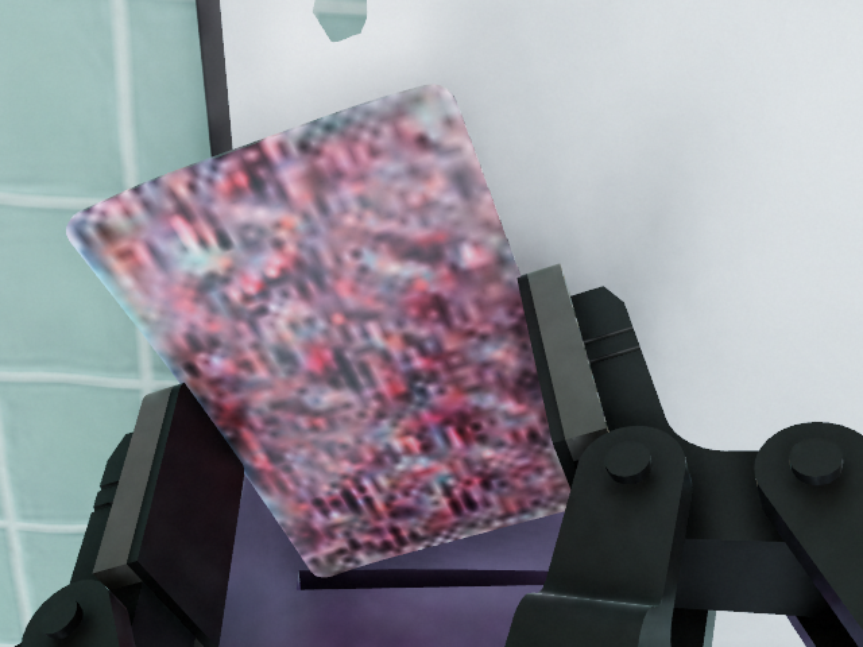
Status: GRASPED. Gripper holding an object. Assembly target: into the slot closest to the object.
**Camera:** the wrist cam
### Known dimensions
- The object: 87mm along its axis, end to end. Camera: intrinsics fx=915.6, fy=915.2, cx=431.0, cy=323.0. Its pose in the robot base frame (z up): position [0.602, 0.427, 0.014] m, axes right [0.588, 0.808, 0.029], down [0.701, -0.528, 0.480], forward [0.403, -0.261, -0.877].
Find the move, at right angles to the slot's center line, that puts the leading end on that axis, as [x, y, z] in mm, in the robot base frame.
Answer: [-0.3, -0.4, -1.7]

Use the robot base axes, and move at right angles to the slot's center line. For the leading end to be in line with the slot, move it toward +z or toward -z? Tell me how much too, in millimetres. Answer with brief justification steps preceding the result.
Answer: Move to the right ≈ -0.6 mm, along [0.59, 0.81, 0.07]
Move away from the viewer ≈ 1.6 mm, along [0.04, 0.05, -1.00]
z: -0.6 × 0.07 + 1.6 × -1.0 = -1.6 mm
So: 1.6 mm -z

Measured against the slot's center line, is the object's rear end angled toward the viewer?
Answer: Yes

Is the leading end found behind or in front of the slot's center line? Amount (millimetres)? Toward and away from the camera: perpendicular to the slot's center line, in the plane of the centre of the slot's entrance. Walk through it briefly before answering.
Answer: Leading end at (456, 539), slot at (452, 577)
Gap along the axis ≈ 11.3 mm
Pushed straight in, it lands at (455, 583)
Its miss has a component of 6.0 px toward the viewer
Scale that way ≈ 3.72 px/mm
Offset = 6.0 / 3.72 = 1.6 mm
So: 1.6 mm in front

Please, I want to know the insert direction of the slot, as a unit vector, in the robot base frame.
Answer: [0.81, -0.59, 0.00]

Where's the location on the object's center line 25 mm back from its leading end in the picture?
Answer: (409, 451)

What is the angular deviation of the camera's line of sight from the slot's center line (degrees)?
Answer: 46

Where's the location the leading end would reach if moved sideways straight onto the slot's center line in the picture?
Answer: (453, 533)
